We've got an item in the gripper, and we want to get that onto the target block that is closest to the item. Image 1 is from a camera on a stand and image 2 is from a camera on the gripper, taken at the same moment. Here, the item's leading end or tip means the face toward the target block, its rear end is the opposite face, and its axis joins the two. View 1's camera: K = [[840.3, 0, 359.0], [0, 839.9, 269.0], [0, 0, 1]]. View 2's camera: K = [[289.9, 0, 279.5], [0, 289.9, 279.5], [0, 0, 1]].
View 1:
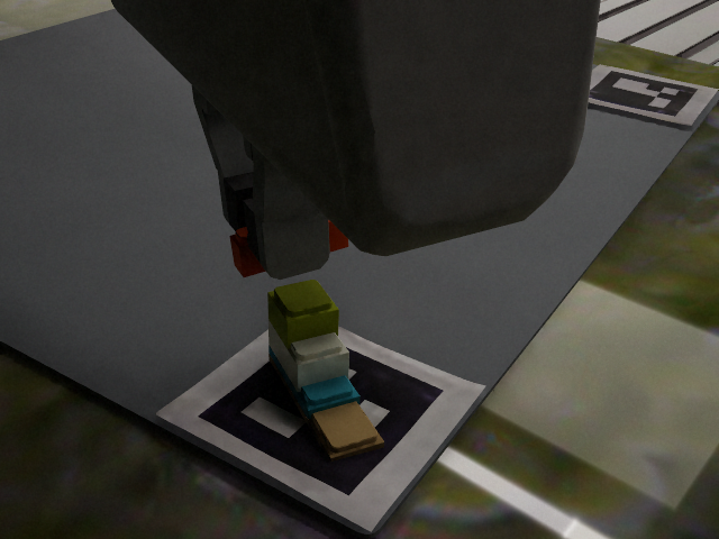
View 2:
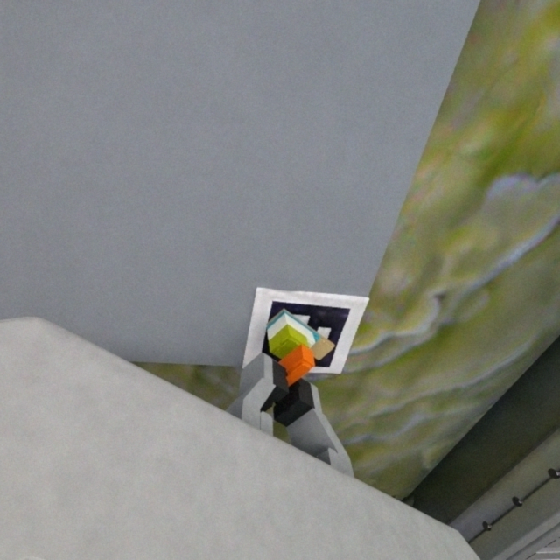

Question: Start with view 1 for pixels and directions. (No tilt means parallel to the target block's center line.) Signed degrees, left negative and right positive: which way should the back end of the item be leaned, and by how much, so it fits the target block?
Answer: +5.7°

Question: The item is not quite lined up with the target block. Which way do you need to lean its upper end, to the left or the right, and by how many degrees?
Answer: To the right, 5.7°

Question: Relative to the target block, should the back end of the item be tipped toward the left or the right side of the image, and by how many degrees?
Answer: Toward the right side, 5.7 degrees

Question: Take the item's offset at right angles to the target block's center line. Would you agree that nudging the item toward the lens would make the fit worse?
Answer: No

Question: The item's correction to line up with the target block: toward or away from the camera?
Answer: Toward

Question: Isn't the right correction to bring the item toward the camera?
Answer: Yes

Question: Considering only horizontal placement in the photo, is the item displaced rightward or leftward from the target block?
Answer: It's displaced leftward.
